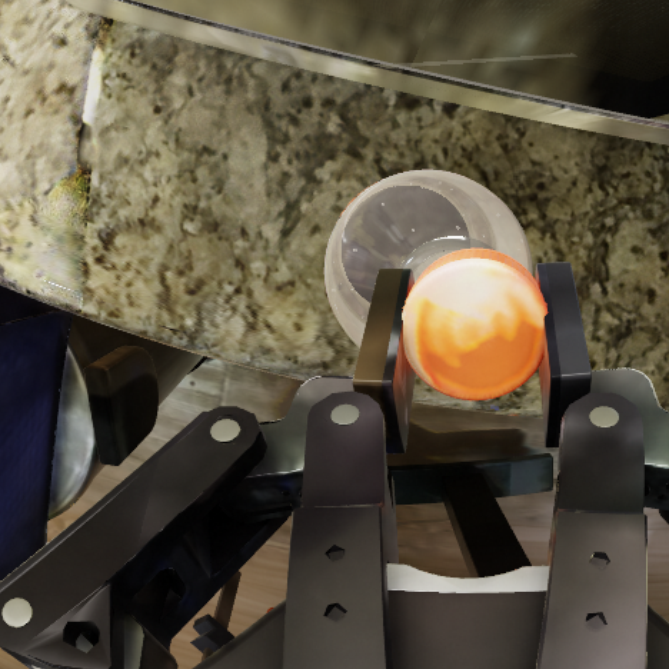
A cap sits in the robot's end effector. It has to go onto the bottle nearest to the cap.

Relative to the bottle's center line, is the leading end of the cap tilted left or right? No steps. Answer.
right
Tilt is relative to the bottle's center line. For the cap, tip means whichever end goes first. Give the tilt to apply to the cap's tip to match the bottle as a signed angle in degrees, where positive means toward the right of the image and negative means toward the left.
-11°
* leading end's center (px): (476, 315)
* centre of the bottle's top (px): (455, 299)
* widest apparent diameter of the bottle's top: 128 px
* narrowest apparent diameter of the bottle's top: 122 px
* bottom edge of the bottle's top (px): (455, 360)
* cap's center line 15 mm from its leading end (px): (475, 330)
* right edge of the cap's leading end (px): (545, 314)
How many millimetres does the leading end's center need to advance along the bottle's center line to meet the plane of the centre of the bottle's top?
Hard to tell from nearly end-on: roughly 23 to 41 mm. A look from the side would settle it.
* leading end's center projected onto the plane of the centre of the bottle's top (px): (455, 295)
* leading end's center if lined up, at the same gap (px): (475, 319)
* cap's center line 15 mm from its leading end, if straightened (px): (490, 329)
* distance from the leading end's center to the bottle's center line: 0.8 mm
